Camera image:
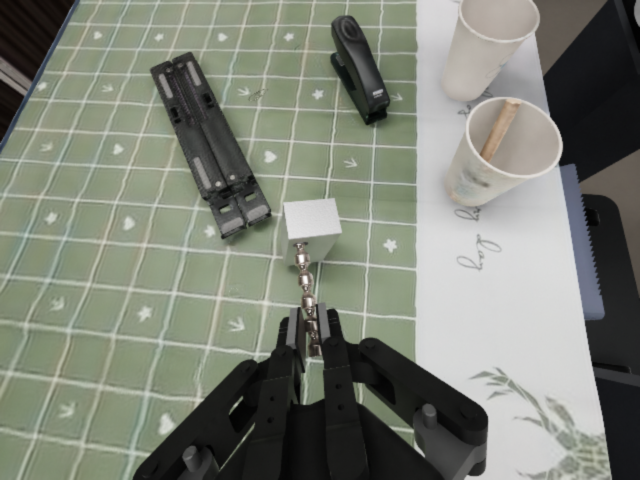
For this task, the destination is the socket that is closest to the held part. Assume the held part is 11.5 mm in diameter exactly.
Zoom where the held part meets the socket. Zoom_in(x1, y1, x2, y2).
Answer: zoom_in(240, 220, 340, 320)
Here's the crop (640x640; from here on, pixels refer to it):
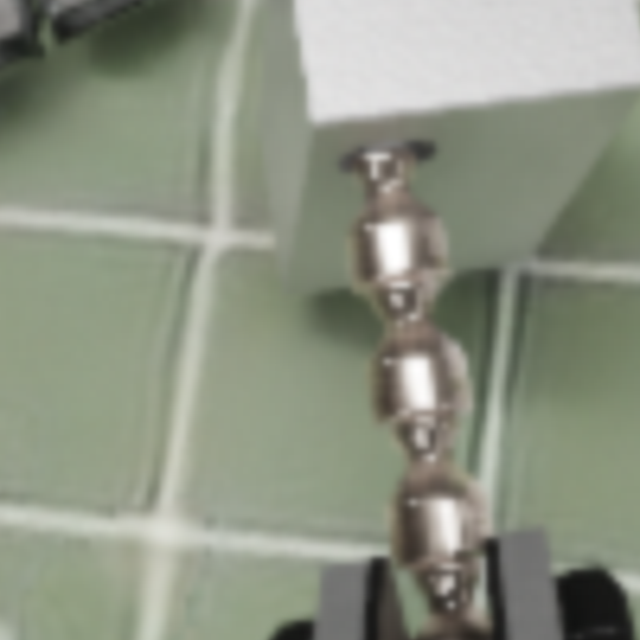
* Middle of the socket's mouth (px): x=387, y=157
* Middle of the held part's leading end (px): x=382, y=158
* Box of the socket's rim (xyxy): [337, 140, 437, 173]
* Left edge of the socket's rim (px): x=337, y=165
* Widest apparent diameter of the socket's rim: 101 px
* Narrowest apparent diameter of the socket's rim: 29 px
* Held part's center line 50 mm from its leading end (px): x=449, y=585
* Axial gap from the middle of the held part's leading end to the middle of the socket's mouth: 1 mm
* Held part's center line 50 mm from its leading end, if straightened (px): x=453, y=585
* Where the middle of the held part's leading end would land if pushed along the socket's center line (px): x=380, y=147
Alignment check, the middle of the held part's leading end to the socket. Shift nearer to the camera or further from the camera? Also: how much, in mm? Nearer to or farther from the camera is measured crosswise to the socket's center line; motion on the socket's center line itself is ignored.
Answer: Can't tell exactly from this view: somewhere between 4 mm nearer and 7 mm further. A closer look or another angle would help.
